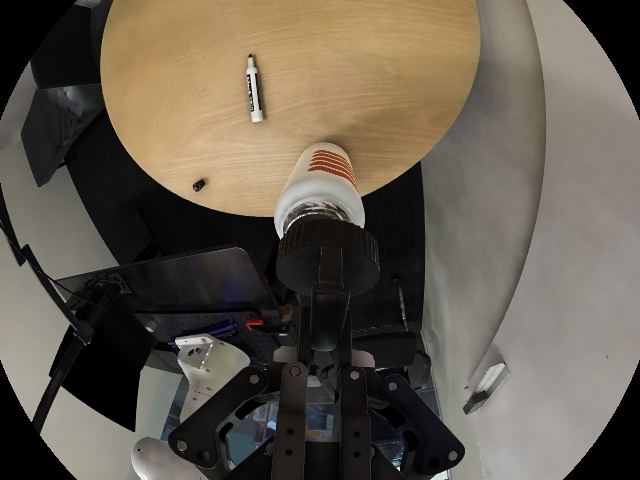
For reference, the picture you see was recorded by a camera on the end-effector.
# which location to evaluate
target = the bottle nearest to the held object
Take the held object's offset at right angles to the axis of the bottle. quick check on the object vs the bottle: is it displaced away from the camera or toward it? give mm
toward the camera, 14.5 mm

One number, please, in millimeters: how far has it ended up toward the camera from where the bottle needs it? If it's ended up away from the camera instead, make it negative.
+14.5 mm

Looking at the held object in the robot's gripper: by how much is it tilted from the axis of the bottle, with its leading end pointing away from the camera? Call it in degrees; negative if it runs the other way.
-17.6

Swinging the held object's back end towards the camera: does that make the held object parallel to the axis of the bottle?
yes

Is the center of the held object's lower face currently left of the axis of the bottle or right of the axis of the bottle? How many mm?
9.3 mm right

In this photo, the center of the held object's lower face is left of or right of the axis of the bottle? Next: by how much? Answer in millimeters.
9.3 mm right

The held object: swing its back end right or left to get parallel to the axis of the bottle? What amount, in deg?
0.1 deg right
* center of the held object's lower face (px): (328, 252)
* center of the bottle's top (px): (317, 242)
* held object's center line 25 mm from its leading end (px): (327, 283)
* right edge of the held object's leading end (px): (376, 255)
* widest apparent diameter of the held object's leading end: 98 px
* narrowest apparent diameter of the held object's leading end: 58 px
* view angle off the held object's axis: 54.1 deg
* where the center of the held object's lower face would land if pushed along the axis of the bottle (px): (329, 228)
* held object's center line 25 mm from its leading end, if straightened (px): (327, 276)
